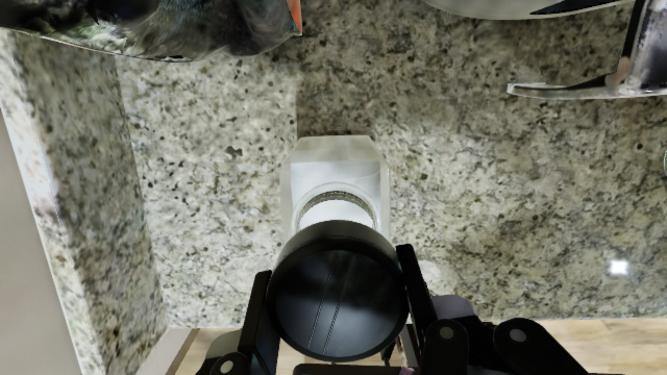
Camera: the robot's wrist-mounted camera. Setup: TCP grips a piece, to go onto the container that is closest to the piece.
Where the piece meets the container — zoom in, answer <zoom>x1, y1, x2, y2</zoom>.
<zoom>220, 130, 450, 360</zoom>
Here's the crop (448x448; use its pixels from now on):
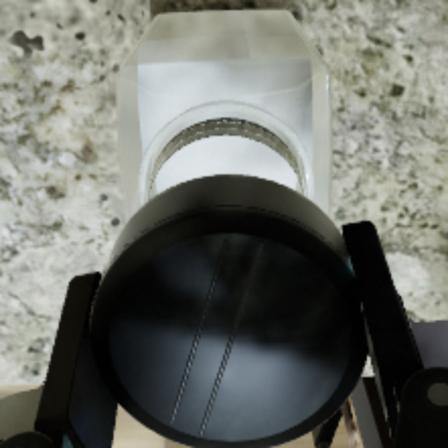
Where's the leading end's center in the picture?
(230, 287)
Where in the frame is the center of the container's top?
(226, 209)
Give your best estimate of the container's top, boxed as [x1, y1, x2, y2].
[143, 131, 309, 282]
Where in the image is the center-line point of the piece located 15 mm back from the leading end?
(229, 328)
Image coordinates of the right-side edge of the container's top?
(310, 208)
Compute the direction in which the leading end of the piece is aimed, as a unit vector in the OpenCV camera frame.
[0.02, -0.29, 0.96]
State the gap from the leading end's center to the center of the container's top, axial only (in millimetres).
47.2 mm
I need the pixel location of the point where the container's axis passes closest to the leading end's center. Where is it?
(227, 300)
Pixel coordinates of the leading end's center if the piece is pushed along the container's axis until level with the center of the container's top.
(228, 198)
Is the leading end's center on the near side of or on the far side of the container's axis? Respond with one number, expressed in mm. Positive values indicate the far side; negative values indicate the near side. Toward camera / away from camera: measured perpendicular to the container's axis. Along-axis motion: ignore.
-3.4
